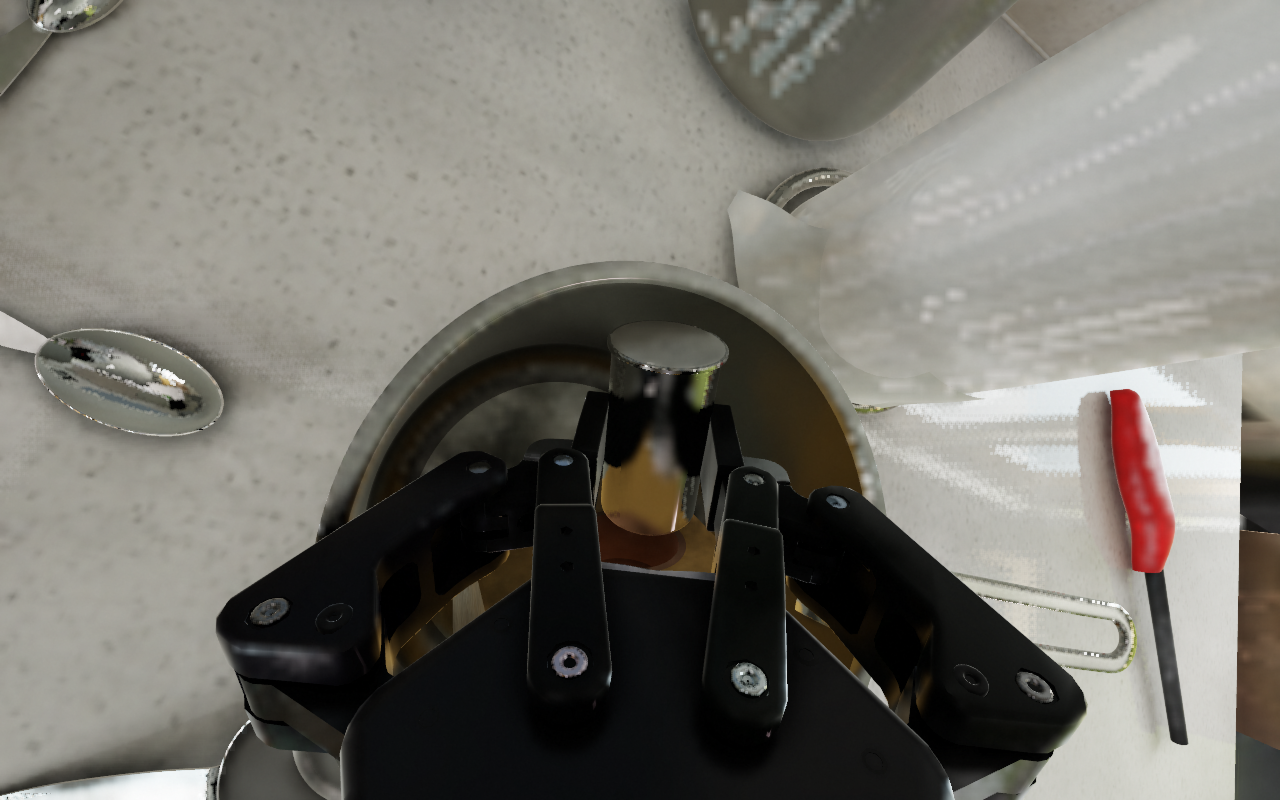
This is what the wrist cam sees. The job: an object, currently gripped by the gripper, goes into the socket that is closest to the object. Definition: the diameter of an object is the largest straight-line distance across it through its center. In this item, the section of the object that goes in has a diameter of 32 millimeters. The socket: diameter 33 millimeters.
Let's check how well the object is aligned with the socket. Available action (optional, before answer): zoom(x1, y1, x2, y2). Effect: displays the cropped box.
zoom(470, 270, 820, 620)
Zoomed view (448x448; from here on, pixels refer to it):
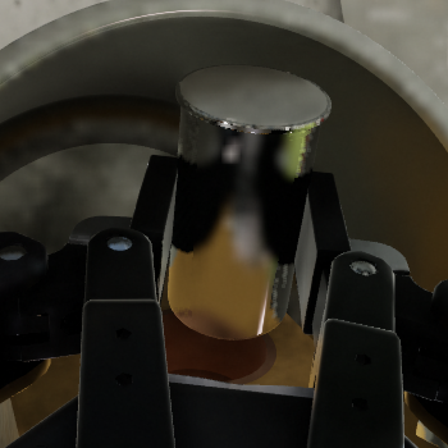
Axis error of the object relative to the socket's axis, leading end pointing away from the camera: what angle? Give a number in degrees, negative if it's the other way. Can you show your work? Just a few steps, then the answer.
If it were straight, the object would be seen about 62° from end-on
It's seen about 50° from end-on
Its back end leans 62 - 50 = 12° nearer to the camera, so its leading end points further from the camera
Final answer: 12
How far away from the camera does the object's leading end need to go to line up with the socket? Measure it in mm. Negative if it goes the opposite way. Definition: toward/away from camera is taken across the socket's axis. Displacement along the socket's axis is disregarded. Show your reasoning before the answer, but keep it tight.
Leading end at (227, 299), socket at (203, 343)
Gap along the axis ≈ 8.9 mm
Pushed straight in, it lands at (223, 328)
Its miss has a component of 16.8 px further from the camera
Scale that way ≈ 2.02 px/mm
Offset = 16.8 / 2.02 = 8.3 mm
Final answer: -8.3
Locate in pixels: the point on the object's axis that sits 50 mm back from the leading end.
(248, 132)
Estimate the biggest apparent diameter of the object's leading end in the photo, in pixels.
120 px
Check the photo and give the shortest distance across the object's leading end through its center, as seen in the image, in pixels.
79 px
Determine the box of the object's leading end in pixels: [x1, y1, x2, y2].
[167, 262, 287, 342]
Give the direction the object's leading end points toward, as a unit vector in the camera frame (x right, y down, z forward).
[-0.09, 0.87, 0.49]
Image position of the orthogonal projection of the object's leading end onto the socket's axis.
(207, 313)
